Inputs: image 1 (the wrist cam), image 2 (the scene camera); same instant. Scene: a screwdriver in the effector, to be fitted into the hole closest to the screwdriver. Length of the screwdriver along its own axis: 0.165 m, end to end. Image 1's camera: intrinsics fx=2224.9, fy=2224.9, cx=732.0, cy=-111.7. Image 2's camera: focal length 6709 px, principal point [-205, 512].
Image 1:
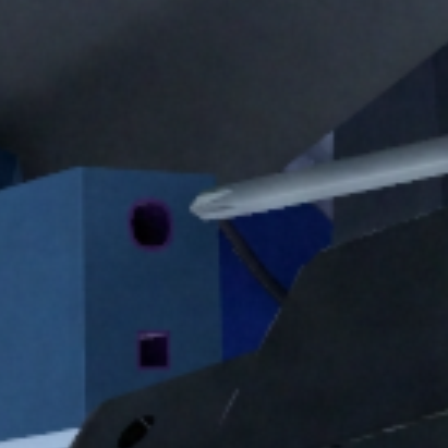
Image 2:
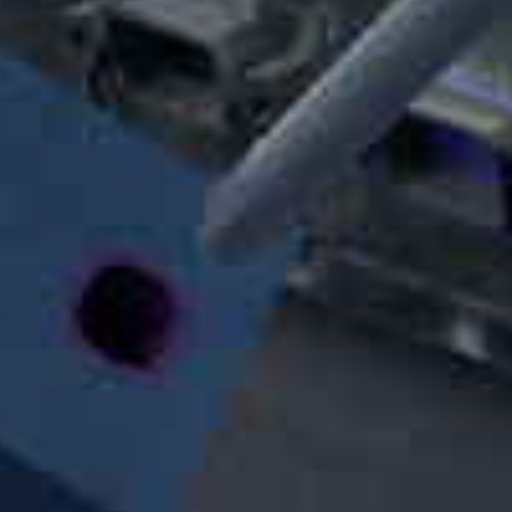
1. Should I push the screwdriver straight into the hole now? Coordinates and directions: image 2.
No. Move the screwdriver 0.6 mm left. Then push it straight in.
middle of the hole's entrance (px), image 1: [150, 224]
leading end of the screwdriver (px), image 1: [195, 208]
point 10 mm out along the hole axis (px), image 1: [196, 212]
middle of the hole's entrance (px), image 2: [128, 315]
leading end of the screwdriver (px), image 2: [211, 248]
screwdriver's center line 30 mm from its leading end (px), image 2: [417, 38]
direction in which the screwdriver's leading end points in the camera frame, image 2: [-0.29, 0.32, 0.90]
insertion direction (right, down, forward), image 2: [-0.32, 0.28, 0.91]
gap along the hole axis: 10.7 mm
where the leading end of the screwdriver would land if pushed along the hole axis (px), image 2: [139, 309]
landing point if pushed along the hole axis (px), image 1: [146, 221]
